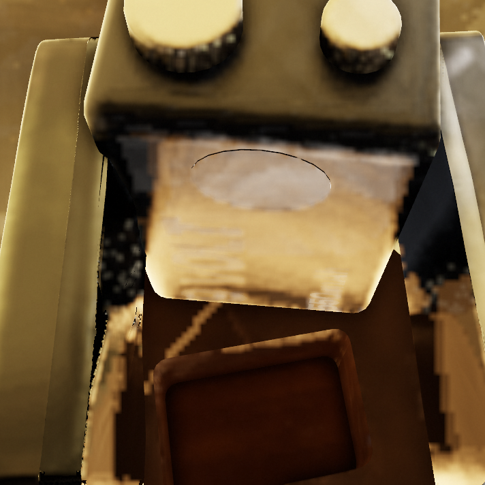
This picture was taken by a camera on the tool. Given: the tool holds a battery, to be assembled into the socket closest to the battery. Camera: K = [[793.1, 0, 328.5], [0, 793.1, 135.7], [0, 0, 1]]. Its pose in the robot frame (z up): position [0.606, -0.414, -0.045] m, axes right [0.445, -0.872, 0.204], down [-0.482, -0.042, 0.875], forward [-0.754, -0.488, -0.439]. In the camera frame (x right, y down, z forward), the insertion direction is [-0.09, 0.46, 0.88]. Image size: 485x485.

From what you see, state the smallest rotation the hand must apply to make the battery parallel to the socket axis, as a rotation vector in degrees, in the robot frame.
[0, 0, -1]
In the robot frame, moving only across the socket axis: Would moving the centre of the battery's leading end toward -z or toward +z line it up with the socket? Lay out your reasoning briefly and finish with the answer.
Move to the right ≈ 0.3 mm, along [0.36, -0.91, 0.20]
Move toward the bottom of the picture ≈ 17.4 mm, along [-0.08, 0.19, 0.98]
z: 0.3 × 0.2 + 17.4 × 0.98 = 17.1 mm
Final answer: +z
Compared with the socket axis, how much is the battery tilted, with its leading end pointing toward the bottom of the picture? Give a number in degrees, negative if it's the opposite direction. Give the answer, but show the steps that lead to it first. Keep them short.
Leading end at (267, 242)
30 mm back along its center line: (270, 128)
If it were straight, that would be at (273, 128)
The difference has a component of 0.4 px toward the top of the picture
At about 9.67 px/mm, that's 0.4 / 9.67 = 0.0 mm
Its tail end leans asin(0.0 / 30) = 0° that way
Final answer: 0
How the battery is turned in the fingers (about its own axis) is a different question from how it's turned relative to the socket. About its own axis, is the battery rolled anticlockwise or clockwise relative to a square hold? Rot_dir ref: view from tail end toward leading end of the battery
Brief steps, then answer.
Across its leading end, its midline runs from (163, 233) to (369, 251)
Square in the fingers, that would run from (161, 247) to (369, 237)
So it's rolled about 8° clockwise
Final answer: Clockwise
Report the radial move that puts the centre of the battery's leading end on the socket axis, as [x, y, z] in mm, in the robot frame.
[-1.2, 3.0, 17.1]
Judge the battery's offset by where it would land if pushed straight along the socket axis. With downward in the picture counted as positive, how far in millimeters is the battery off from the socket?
-17.4 mm
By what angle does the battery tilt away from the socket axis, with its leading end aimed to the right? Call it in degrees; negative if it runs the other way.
1
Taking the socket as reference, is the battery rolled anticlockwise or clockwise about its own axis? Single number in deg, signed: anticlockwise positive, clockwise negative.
-15
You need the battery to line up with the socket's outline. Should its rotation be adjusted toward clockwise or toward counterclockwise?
It should be adjusted toward counterclockwise.
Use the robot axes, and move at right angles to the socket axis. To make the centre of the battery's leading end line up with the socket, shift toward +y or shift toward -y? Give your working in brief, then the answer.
Move to the right ≈ 0.3 mm, along [0.36, -0.91, 0.20]
Move toward the bottom of the picture ≈ 17.4 mm, along [-0.08, 0.19, 0.98]
y: 0.3 × -0.91 + 17.4 × 0.19 = 3.0 mm
Final answer: +y
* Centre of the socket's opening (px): (261, 412)
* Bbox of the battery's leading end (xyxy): [151, 172, 372, 317]
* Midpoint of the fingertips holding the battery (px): (270, 103)
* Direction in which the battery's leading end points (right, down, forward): [-0.08, 0.46, 0.88]
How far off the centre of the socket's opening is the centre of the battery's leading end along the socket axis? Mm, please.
Hard to tell from nearly end-on: roughly 14 to 27 mm. A look from the side would help.
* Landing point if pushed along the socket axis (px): (264, 287)
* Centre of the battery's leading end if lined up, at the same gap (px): (264, 386)
